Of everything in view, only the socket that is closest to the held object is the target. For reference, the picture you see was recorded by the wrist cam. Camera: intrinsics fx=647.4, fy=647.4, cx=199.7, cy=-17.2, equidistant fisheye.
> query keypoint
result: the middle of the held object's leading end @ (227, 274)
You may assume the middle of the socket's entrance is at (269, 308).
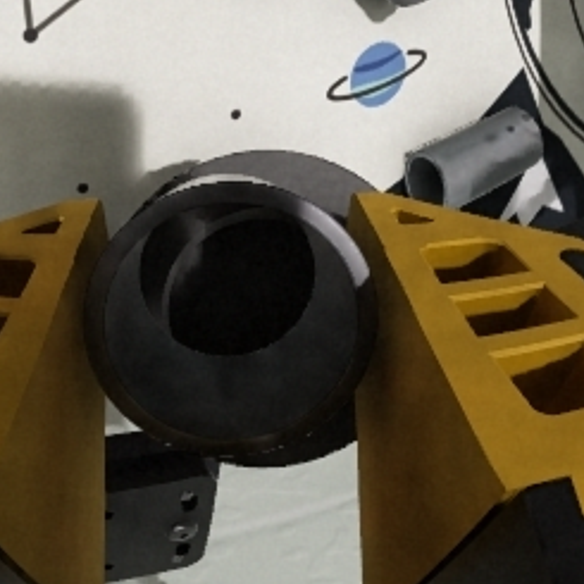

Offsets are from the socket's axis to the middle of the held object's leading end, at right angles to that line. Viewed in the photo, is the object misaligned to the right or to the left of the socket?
Left
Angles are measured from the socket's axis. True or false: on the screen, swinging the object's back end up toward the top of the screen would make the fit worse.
False
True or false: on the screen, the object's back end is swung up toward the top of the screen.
False
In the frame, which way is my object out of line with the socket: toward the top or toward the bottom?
top
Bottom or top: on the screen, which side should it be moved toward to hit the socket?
bottom
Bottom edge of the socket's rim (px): (270, 410)
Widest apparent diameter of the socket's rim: 212 px
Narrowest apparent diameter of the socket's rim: 202 px
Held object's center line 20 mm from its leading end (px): (229, 299)
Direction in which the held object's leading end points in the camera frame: [0.02, 0.27, 0.96]
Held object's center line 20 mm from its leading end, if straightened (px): (229, 266)
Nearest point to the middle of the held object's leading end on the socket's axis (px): (273, 308)
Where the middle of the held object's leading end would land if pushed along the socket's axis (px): (226, 276)
